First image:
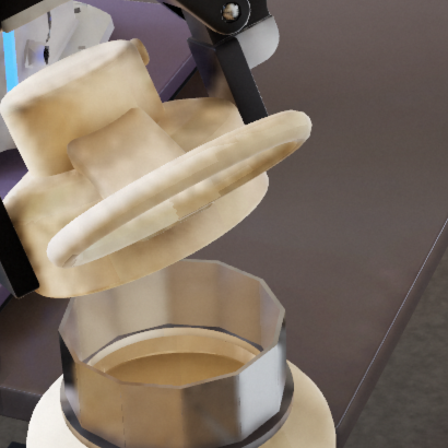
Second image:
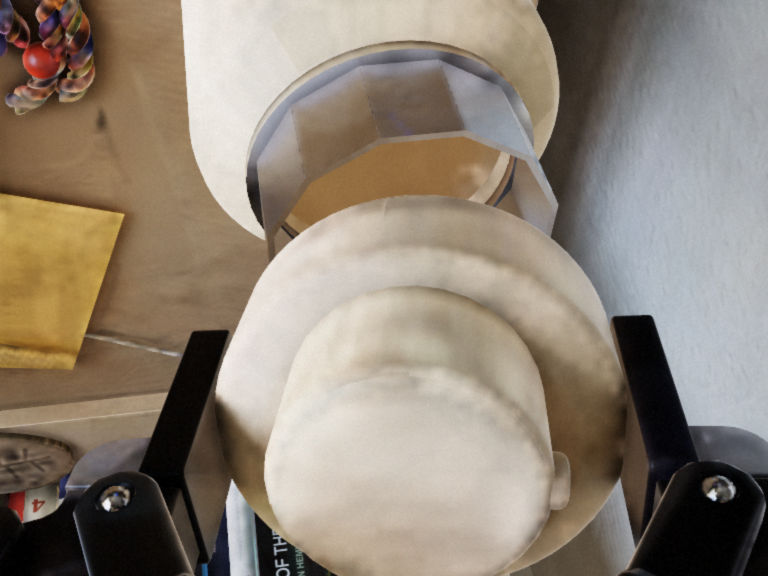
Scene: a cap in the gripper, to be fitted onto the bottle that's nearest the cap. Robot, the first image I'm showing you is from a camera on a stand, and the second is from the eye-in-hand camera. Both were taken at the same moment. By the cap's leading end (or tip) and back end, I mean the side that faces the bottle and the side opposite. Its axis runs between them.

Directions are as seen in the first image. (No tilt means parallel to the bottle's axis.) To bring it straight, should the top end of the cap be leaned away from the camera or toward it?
Lean it 15.2 degrees toward the camera.

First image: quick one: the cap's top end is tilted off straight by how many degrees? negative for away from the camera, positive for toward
-15.2°

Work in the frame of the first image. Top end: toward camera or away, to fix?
toward

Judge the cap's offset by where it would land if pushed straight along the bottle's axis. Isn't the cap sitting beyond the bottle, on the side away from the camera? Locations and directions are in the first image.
No

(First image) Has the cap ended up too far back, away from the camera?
No

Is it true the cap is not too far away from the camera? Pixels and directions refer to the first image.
Yes

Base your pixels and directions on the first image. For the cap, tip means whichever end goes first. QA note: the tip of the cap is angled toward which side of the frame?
Right

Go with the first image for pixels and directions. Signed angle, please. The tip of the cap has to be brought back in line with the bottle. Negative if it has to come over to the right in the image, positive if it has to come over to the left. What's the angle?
20.2°

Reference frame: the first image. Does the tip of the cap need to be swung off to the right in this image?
No.

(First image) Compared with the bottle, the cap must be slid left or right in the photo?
Right
